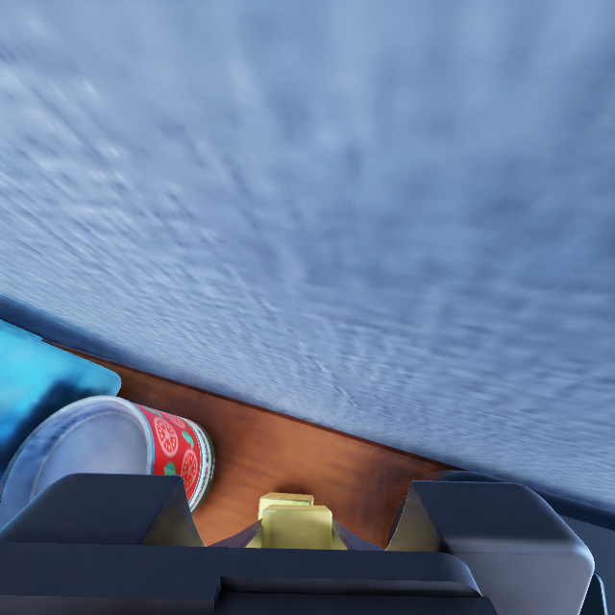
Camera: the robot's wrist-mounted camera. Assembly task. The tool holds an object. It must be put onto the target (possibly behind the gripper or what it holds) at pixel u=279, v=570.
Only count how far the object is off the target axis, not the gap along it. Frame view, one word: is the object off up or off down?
up
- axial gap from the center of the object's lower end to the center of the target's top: 17.0 mm

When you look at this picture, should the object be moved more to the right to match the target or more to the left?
left

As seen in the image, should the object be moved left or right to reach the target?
Left
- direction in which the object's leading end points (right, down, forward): [-0.02, 0.52, 0.85]

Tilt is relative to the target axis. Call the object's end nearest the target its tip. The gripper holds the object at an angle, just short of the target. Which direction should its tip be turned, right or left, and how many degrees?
Right, 5 degrees

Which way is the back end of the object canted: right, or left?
It's canted right.

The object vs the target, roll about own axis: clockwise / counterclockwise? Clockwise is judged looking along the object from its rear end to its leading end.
counterclockwise

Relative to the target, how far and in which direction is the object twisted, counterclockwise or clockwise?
It's twisted 3° counterclockwise.
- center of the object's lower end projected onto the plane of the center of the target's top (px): (300, 535)
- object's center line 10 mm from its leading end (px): (296, 548)
